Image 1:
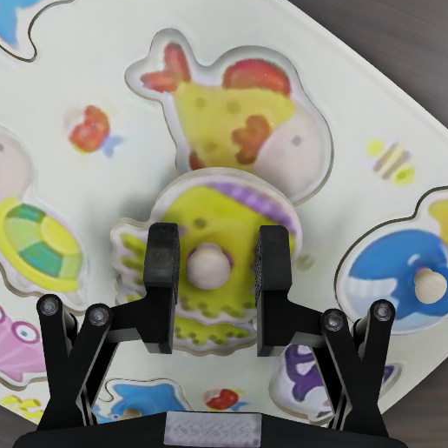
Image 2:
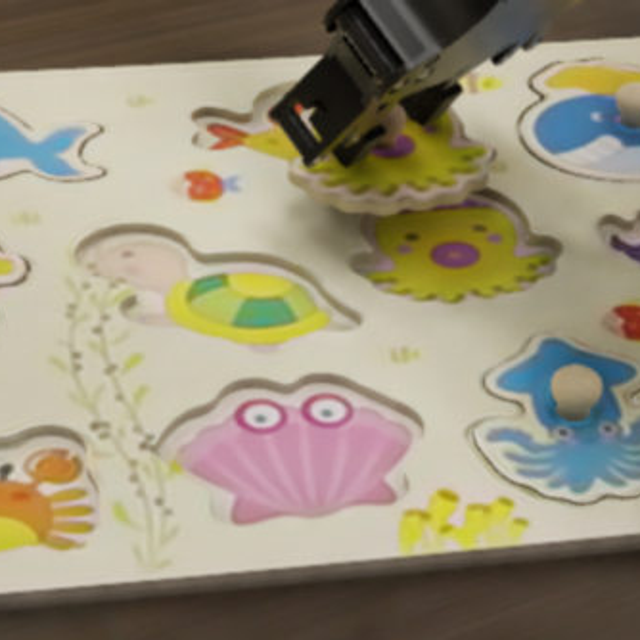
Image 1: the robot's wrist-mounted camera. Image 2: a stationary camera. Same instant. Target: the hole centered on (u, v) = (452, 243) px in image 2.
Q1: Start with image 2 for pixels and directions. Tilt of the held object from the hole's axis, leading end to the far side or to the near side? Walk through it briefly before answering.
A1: If it were straight, the held object would be seen about 57° from end-on
It's seen about 53° from end-on
Its back end leans 57 - 53 = 4° to the near side, so its leading end points to the far side
Final answer: far side

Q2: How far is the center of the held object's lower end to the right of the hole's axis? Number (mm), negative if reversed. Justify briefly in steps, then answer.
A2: Leading end at (387, 156), hole at (452, 243)
Gap along the axis ≈ 12.6 mm
Pushed straight in, it lands at (384, 193)
Its miss has a component of 72.0 px left
Scale that way ≈ 3.53 px/mm
Offset = 72.0 / 3.53 = 20.4 mm
Final answer: -20.4

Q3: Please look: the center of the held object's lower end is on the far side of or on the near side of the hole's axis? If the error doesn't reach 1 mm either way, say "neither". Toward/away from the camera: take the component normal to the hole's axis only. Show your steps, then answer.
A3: Image 2: leading end at (387, 156), hole at (452, 243)
Image 1: leading end at (207, 255), hole at (198, 303)
Let g be the gap along the axis, d the offset away from image 2's camera, and s the offset to the right in image 2
s ≈ -20.4 mm
In image 2 it looks 22.7 mm out along the axis: 0.81 g + 0.58 d + 0.01 s = 22.7
In image 1 it looks -15.3 mm out along the axis: 0.63 g - 0.52 d + 0.58 s = -15.3
Solving: g = 12.6 mm, d = 21.9 mm
Final answer: far side

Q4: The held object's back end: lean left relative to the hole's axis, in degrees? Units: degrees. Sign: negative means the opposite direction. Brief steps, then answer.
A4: Leading end at (387, 156)
10 mm back along its center line: (390, 127)
If it were straight, that would be at (389, 126)
The difference has a component of 0.9 px right
At about 3.57 px/mm, that's 0.9 / 3.57 = 0.3 mm
Its back end leans asin(0.3 / 10) = 2° that way, so its leading end points left
Final answer: -2
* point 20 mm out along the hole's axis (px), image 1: (197, 340)
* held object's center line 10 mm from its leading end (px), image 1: (207, 274)
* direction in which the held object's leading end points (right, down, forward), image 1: [0.05, -0.30, 0.95]
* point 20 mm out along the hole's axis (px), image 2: (458, 184)
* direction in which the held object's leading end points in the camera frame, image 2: [-0.07, 0.71, 0.70]
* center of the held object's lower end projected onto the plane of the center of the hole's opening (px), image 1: (207, 235)

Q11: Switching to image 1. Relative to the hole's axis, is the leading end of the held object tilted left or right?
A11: right

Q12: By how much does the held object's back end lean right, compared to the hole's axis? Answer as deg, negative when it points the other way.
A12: -2

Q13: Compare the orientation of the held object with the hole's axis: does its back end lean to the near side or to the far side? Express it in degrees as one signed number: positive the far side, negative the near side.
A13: 3

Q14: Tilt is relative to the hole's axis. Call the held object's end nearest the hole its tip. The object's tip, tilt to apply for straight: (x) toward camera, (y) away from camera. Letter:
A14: y
